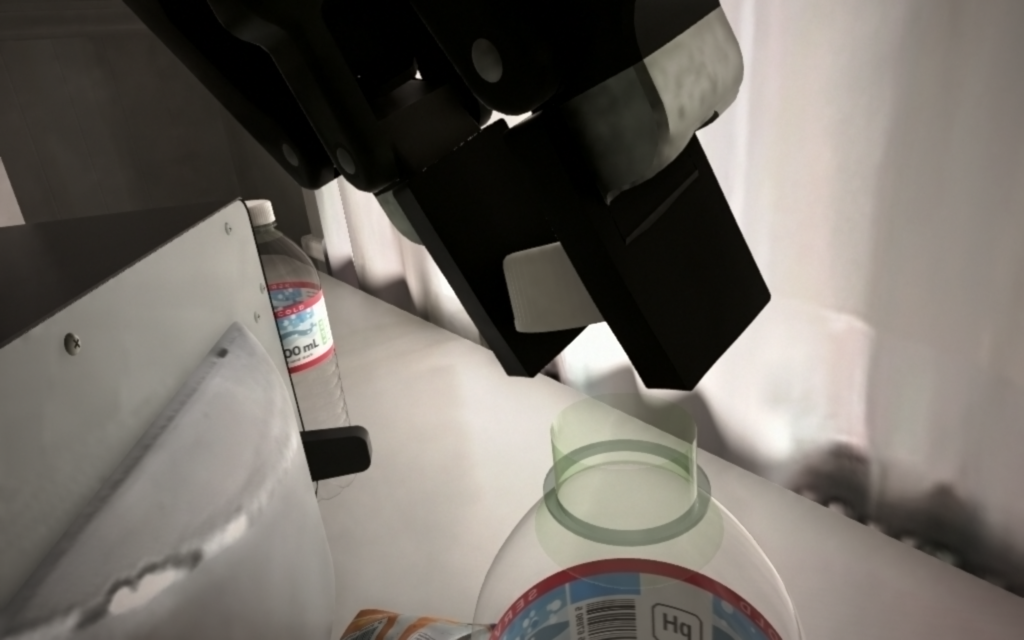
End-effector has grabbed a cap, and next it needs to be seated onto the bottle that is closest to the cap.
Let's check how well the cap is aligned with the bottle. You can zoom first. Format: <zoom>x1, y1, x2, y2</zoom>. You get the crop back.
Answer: <zoom>350, 140, 850, 640</zoom>
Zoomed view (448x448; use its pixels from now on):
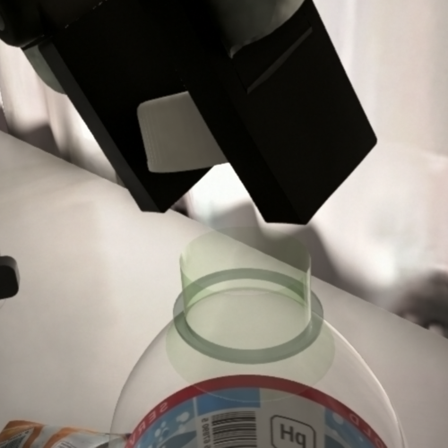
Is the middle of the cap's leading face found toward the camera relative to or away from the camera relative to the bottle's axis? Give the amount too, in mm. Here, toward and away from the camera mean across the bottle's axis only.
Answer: Toward, 1.5 mm
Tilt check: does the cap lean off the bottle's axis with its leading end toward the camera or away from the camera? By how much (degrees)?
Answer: Toward, 13°
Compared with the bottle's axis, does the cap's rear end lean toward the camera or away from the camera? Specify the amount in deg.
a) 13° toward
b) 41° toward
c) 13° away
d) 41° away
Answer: c
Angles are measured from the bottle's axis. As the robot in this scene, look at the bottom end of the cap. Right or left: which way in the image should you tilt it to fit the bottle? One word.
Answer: left
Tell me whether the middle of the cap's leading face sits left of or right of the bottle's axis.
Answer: Left
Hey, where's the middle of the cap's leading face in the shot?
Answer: (228, 151)
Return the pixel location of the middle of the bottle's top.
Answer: (246, 306)
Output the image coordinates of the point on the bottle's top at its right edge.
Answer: (323, 306)
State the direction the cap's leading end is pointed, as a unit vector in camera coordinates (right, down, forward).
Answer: [0.23, 0.97, 0.11]
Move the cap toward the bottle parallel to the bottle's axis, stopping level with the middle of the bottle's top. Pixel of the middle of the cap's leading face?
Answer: (236, 311)
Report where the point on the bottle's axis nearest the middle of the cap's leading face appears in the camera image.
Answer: (239, 147)
